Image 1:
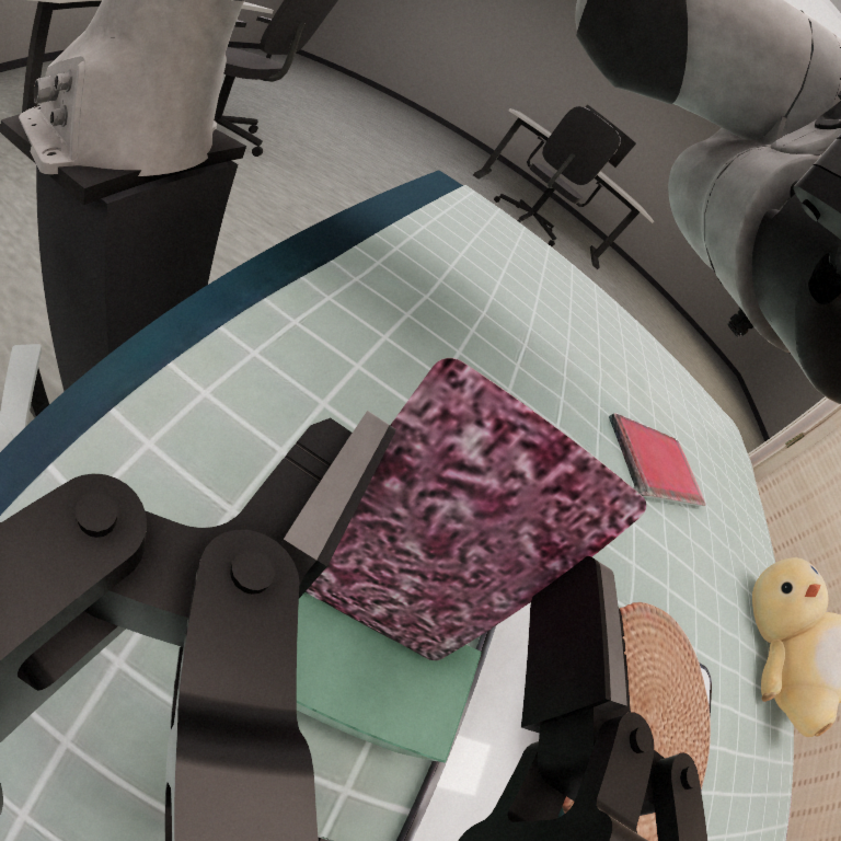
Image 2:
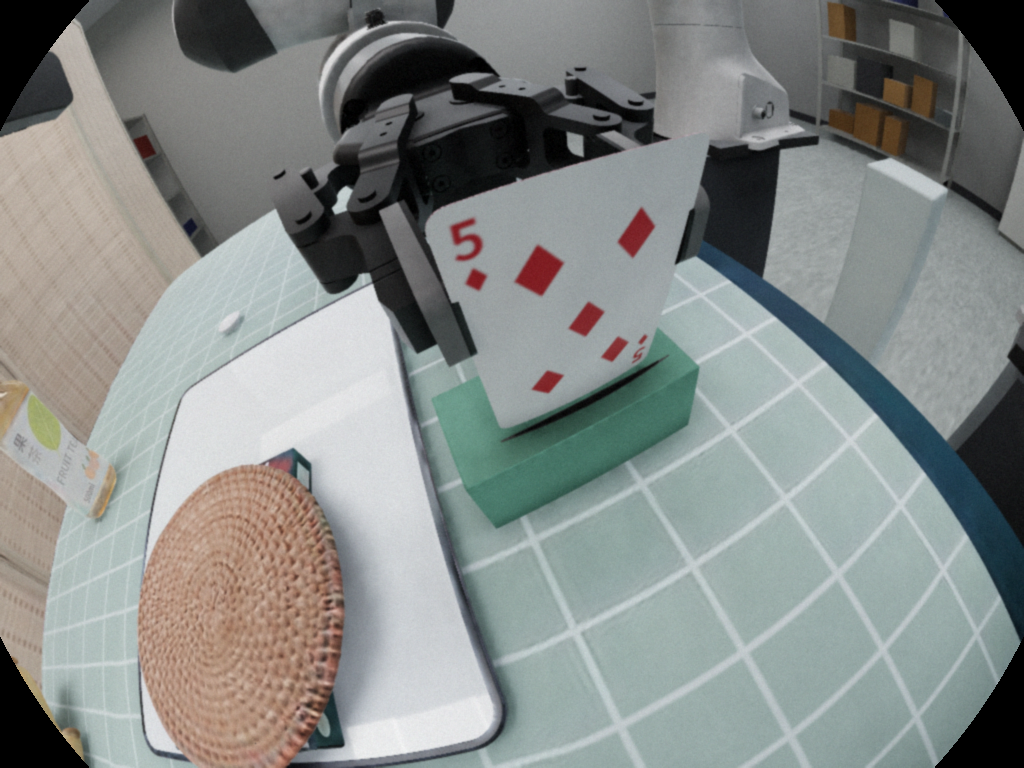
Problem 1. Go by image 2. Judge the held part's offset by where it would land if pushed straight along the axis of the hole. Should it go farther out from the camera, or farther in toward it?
Farther in toward the camera, 0.9 mm.
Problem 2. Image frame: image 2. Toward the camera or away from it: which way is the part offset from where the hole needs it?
Away
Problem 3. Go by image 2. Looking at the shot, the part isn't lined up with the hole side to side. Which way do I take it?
Right
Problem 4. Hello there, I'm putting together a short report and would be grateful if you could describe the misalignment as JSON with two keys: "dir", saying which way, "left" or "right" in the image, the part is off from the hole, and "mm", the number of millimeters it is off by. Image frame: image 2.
{"dir": "left", "mm": 4.3}
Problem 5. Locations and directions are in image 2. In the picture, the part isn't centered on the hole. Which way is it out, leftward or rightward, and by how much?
Leftward, 4.3 mm
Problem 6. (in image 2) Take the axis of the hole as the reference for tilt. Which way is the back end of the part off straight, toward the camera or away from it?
Toward the camera, by 14°.
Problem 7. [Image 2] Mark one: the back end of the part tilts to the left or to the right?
right
